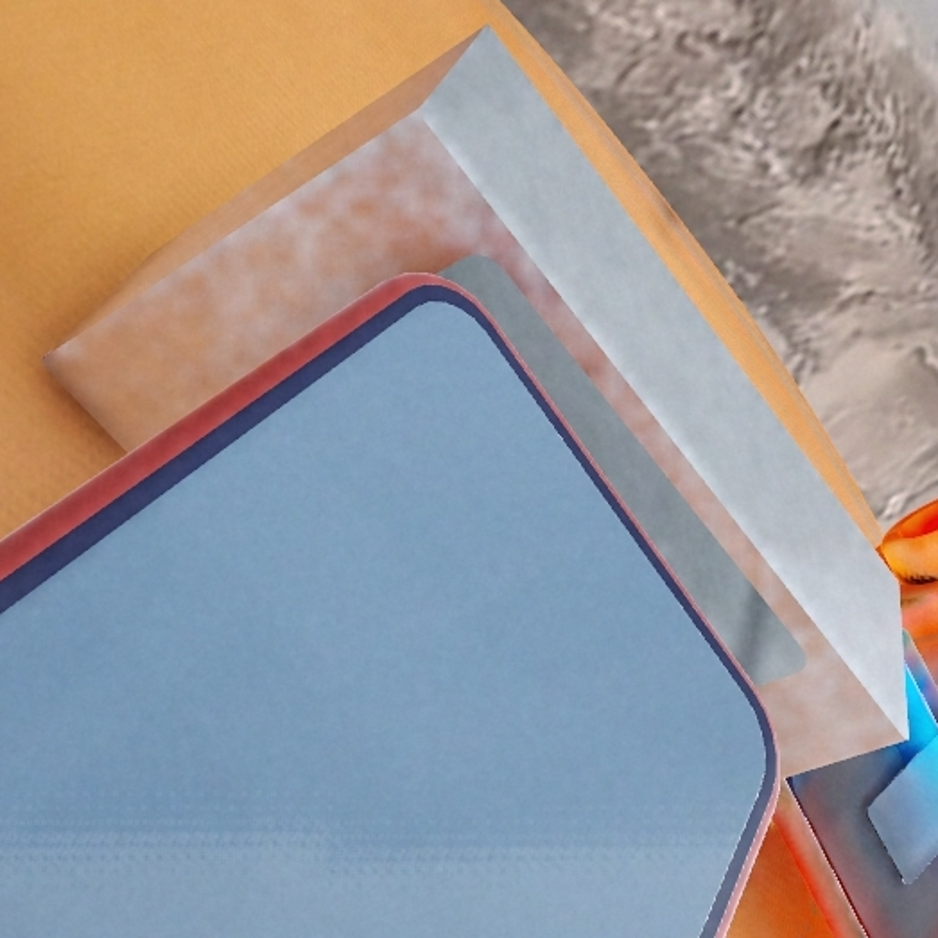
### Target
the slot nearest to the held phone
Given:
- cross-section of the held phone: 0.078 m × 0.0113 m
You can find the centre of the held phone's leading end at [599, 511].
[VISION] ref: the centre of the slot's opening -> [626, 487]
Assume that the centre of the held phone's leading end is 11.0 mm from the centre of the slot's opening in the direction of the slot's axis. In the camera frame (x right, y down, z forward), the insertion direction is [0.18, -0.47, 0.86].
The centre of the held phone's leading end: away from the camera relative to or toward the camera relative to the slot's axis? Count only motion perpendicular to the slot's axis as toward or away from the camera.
Toward

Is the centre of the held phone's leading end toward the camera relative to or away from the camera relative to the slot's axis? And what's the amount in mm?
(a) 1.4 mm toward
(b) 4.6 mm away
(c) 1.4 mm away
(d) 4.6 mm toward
d

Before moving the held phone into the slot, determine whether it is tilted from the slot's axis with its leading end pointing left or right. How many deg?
Right, 15°

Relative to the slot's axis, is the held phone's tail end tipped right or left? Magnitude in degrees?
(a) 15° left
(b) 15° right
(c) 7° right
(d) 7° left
a

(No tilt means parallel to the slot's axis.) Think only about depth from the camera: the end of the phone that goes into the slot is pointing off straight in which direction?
Away from the camera

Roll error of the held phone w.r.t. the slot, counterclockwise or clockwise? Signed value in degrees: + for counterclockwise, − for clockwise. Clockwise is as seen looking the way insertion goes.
+5

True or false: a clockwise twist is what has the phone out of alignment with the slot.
False

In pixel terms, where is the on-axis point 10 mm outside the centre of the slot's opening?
[614, 537]

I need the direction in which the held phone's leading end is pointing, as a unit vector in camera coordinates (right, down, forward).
[0.42, -0.36, 0.83]

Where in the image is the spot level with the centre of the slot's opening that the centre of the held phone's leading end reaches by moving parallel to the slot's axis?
[613, 456]

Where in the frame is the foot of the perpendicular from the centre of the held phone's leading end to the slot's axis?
[613, 543]

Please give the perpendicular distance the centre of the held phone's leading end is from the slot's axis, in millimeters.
5.3 mm
